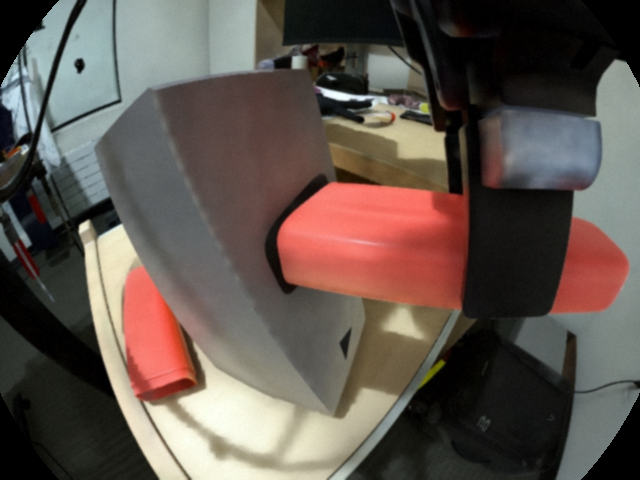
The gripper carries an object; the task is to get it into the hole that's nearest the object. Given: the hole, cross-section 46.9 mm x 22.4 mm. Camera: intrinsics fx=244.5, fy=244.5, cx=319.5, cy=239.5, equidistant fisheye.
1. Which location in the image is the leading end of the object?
(314, 224)
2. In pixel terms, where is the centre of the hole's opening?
(308, 225)
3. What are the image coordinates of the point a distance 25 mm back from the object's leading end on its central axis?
(393, 233)
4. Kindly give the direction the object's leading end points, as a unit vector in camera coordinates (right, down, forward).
[-0.93, -0.12, 0.36]
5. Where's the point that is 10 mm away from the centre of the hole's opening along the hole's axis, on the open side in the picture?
(337, 224)
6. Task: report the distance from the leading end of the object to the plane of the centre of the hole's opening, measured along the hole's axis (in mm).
2 mm
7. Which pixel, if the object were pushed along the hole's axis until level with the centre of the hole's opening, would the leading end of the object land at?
(308, 224)
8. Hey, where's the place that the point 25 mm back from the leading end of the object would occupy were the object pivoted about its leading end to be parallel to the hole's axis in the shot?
(393, 223)
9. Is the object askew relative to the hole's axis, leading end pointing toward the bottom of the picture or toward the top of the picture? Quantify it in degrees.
up, 6°
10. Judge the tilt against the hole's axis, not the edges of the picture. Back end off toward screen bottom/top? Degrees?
Toward screen bottom, 6°
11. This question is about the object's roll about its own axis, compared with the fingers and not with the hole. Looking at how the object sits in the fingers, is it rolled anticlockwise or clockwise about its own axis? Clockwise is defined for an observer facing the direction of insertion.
anticlockwise
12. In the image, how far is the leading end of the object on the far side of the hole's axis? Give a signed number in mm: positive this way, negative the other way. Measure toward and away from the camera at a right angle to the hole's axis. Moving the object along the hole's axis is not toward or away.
0
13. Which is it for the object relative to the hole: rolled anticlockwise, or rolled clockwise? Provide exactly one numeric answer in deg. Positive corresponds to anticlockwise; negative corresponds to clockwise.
-8
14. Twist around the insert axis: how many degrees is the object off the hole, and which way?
8°, clockwise
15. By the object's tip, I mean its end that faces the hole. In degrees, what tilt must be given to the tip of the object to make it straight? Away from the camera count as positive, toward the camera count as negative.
+3°
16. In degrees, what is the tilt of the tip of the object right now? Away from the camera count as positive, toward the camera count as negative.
-3°
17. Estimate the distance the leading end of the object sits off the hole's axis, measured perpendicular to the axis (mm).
0 mm
